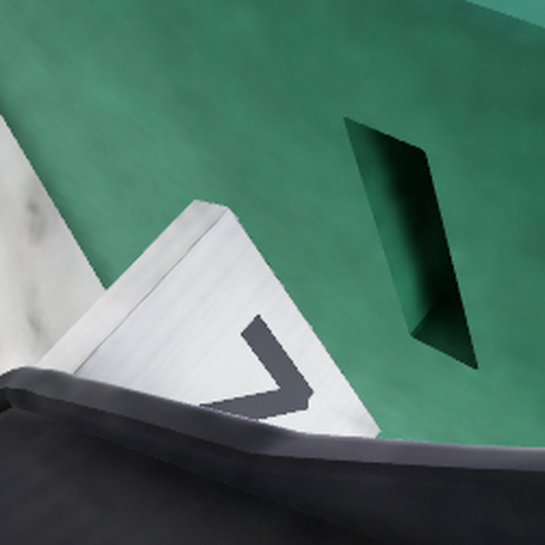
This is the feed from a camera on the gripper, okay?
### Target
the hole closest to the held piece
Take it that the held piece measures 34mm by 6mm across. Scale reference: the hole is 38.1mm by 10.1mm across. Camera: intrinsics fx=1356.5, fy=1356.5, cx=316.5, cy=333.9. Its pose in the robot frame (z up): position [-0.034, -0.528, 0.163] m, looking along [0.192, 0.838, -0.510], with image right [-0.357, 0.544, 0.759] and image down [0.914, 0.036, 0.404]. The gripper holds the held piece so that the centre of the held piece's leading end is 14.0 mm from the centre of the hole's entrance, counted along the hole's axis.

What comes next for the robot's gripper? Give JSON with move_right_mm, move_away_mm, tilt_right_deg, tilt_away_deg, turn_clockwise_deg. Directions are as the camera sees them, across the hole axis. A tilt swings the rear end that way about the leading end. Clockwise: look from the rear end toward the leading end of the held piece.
{"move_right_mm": 5.4, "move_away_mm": -2.0, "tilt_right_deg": 1, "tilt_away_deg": 0, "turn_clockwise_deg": 19}

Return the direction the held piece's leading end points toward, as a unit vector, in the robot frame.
[-0.80, 0.59, 0.01]

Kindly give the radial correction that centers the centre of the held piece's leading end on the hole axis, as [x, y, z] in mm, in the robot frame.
[0.7, 1.0, 5.7]

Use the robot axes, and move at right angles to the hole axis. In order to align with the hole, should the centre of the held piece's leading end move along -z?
no
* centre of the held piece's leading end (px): (293, 320)
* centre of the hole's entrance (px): (416, 254)
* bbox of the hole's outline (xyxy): [342, 115, 479, 371]
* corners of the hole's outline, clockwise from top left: (342, 115), (425, 150), (479, 371), (410, 336)
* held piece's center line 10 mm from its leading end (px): (232, 389)
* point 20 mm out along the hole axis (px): (302, 391)
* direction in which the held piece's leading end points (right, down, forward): [0.62, -0.71, 0.34]
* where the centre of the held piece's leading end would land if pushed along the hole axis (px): (373, 228)
